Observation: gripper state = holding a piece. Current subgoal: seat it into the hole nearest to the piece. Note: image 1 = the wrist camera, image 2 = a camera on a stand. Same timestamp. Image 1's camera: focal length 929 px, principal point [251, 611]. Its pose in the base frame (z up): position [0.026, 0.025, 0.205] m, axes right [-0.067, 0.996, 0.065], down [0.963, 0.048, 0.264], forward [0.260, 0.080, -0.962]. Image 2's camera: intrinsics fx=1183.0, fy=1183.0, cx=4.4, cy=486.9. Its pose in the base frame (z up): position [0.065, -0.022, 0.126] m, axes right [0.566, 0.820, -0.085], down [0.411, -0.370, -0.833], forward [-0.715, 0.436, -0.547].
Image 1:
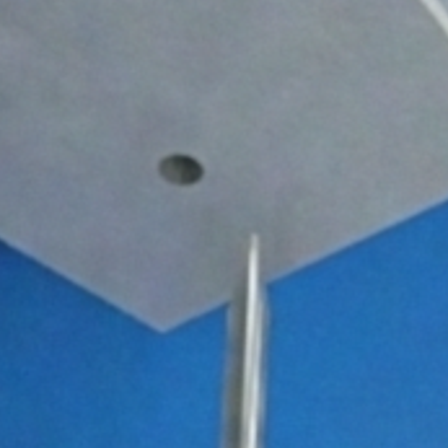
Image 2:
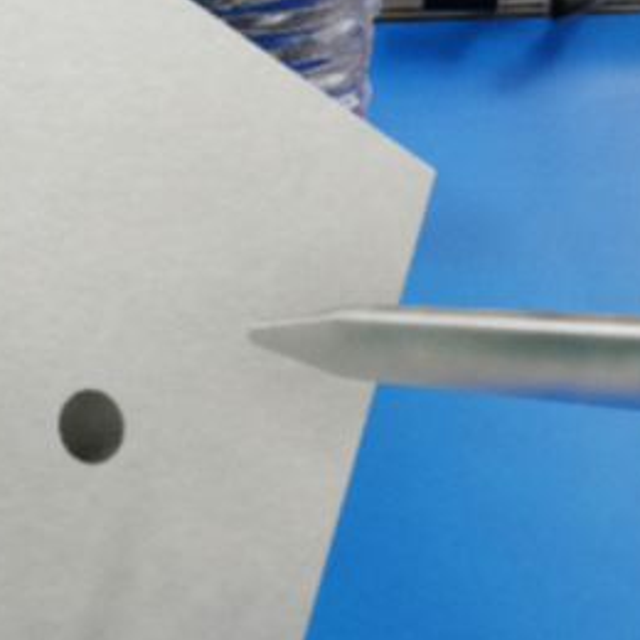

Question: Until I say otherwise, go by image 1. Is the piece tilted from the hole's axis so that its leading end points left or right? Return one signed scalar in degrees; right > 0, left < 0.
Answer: 0
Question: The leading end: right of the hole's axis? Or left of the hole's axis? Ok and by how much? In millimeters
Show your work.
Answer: Leading end at [252, 236], hole at [181, 170]
Gap along the axis ≈ 10.3 mm
Pushed straight in, it lands at [255, 162]
Its miss has a component of 74.2 px right
Scale that way ≈ 8.26 px/mm
Offset = 74.2 / 8.26 = 9.0 mm
Final answer: 9.0 mm right
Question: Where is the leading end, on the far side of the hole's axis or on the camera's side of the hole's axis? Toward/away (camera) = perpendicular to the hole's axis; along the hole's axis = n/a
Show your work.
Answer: Image 1: leading end at [252, 236], hole at [181, 170]
Image 2: leading end at [256, 334], hole at [91, 426]
Let g be the gap along the axis, d the offset away from image 1's camera, and s the offset to the right in image 1
s ≈ 9.0 mm
In image 1 it looks 6.2 mm out along the axis: 0.78 g + 0.63 d - 0.03 s = 6.2
In image 2 it looks -4.5 mm across the axis (down is positive): 0.97 d - 0.23 s = -4.5
Solving: g = 10.3 mm, d = -2.5 mm
Final answer: camera's side
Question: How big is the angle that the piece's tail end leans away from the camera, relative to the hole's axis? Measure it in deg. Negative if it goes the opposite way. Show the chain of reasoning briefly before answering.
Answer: If it were straight, the piece would be seen about 54° from end-on
It's seen about 66° from end-on
Its tail end leans 66 - 54 = 12° away from the camera, so its leading end points towards the camera
Final answer: +12
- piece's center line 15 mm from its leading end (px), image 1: [245, 363]
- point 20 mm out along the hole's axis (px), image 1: [171, 316]
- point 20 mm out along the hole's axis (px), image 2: [263, 398]
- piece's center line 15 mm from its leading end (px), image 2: [430, 347]
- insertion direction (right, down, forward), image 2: [-0.45, 0.04, 0.89]
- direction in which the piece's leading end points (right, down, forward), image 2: [-0.51, -0.16, 0.85]
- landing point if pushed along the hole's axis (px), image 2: [172, 354]
